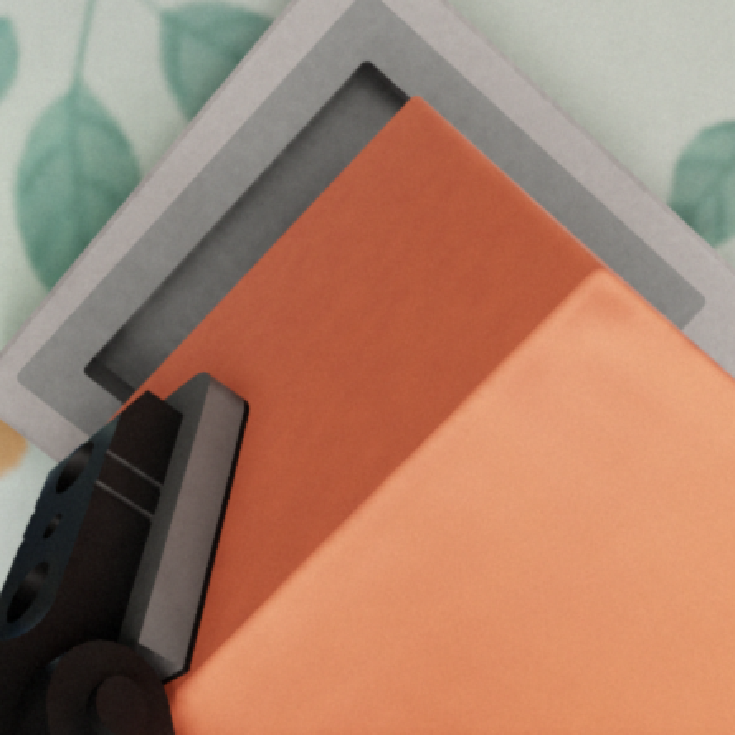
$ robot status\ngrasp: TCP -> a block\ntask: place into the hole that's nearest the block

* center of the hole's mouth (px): x=364, y=339
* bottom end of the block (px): x=399, y=406
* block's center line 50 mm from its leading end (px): x=501, y=617
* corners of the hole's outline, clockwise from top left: x=356, y=48, x=643, y=308, x=373, y=602, x=82, y=372
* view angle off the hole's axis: 13°
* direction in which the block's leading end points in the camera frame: [-0.17, -0.41, 0.90]
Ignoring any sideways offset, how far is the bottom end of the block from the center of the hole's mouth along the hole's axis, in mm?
Hard to tell when looking along the axis: roughly 30 to 51 mm. A look from the side would help.
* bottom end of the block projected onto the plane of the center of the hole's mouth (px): x=377, y=354
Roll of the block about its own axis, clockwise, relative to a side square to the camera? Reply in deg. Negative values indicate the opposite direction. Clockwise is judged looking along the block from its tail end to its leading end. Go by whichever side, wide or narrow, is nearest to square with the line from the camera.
-24
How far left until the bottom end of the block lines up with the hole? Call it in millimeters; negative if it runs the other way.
2.2
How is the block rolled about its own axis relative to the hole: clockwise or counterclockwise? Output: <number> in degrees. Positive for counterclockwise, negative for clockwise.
1
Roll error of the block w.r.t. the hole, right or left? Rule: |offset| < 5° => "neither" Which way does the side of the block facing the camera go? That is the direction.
neither
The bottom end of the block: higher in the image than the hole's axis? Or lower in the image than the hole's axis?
lower
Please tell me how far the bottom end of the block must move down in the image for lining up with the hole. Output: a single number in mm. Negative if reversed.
-2.9
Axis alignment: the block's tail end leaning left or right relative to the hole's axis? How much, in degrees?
right, 7°
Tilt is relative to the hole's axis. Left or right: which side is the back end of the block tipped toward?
Right
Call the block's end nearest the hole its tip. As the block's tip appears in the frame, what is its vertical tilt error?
Tip tilted up
